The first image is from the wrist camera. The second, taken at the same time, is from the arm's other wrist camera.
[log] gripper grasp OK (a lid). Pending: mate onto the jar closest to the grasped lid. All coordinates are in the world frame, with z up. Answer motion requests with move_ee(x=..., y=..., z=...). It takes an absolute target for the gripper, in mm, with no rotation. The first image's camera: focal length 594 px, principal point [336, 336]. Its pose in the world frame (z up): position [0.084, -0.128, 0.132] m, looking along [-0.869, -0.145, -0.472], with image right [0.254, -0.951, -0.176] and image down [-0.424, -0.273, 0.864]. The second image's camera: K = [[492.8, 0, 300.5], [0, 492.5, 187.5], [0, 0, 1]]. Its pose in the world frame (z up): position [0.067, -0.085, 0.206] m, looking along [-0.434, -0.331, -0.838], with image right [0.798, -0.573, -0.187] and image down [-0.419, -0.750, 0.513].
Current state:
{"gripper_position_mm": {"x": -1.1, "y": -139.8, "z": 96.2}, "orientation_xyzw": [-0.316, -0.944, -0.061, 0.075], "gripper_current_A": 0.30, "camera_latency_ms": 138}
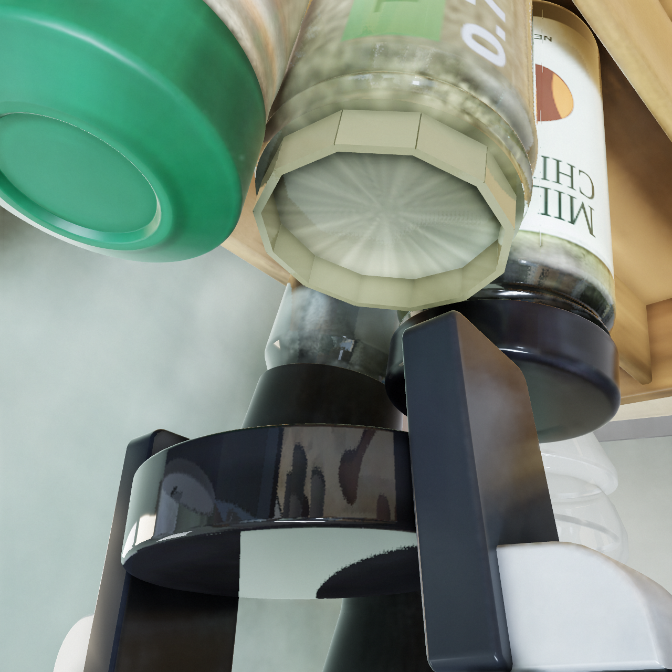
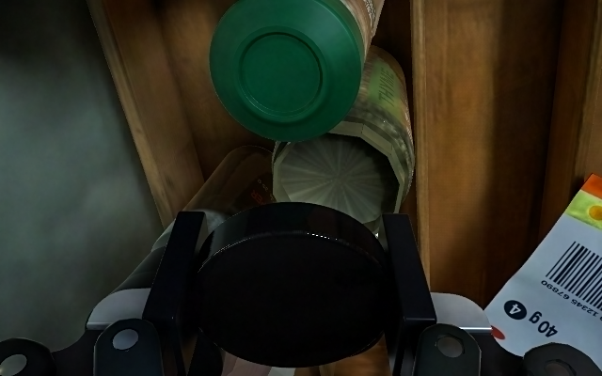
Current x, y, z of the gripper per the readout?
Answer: {"x": -1.1, "y": -139.8, "z": 96.2}

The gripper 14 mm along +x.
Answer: move_ee(x=12.9, y=-139.8, z=96.2)

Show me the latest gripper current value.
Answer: 0.30 A
